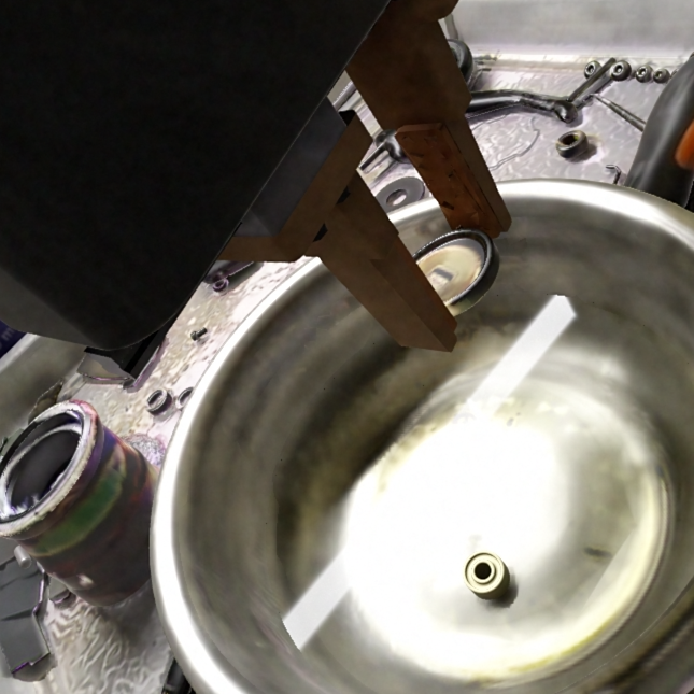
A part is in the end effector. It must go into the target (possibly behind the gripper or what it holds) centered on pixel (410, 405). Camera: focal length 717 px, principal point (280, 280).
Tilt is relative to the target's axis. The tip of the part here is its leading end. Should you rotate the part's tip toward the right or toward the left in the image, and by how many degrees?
Toward the left, 6°

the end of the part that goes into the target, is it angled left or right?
right

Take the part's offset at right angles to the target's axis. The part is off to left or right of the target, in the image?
Right

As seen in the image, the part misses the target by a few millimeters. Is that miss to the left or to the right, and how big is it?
To the right, 22.6 mm

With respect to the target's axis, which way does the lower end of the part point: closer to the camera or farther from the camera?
closer

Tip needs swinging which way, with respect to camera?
Away from the camera.

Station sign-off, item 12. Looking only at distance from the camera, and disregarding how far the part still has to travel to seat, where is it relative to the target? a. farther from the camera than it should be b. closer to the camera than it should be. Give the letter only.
a

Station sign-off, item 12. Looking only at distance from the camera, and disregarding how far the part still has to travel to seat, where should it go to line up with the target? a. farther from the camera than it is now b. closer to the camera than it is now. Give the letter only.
b
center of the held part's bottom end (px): (446, 282)
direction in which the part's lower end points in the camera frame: [0.63, 0.63, 0.45]
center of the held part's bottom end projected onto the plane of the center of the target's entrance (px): (452, 292)
